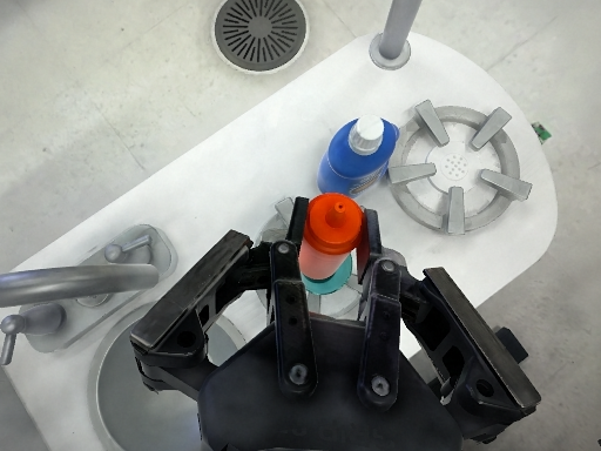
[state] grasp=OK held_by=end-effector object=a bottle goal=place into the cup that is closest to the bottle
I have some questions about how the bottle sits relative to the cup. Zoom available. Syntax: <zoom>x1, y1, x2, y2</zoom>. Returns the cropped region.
<zoom>230, 170, 380, 320</zoom>
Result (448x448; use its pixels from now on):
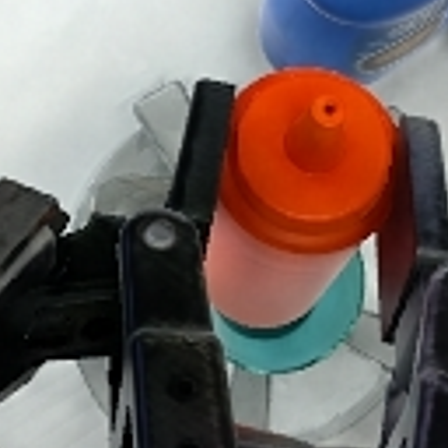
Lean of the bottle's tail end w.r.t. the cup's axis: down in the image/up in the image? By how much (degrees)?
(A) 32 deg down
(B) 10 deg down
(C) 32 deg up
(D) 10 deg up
D
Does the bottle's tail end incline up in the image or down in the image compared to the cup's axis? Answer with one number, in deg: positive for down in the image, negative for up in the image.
-10
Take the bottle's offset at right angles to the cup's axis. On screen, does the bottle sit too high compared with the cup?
Yes
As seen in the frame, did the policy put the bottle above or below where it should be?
Above
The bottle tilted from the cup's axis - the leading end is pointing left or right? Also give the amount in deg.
Left, 4 deg
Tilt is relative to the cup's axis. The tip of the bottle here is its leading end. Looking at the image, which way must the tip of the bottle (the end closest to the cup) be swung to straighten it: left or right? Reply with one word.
right
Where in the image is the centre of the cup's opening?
(273, 279)
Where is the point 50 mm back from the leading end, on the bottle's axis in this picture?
(284, 209)
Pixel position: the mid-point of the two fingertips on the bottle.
(306, 136)
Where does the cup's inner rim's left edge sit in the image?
(184, 279)
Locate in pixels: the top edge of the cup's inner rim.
(272, 191)
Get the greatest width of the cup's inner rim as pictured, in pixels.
179 px
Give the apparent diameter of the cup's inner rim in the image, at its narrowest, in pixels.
175 px
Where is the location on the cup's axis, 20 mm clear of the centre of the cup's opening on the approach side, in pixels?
(276, 277)
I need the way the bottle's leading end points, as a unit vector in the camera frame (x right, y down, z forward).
[-0.05, 0.30, 0.95]
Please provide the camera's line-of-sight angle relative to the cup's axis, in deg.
3 deg
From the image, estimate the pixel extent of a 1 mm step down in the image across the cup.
3.9
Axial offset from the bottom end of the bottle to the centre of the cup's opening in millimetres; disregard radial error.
Hard to tell from nearly end-on: probably 0 to 12 mm. A look from the side would settle it.
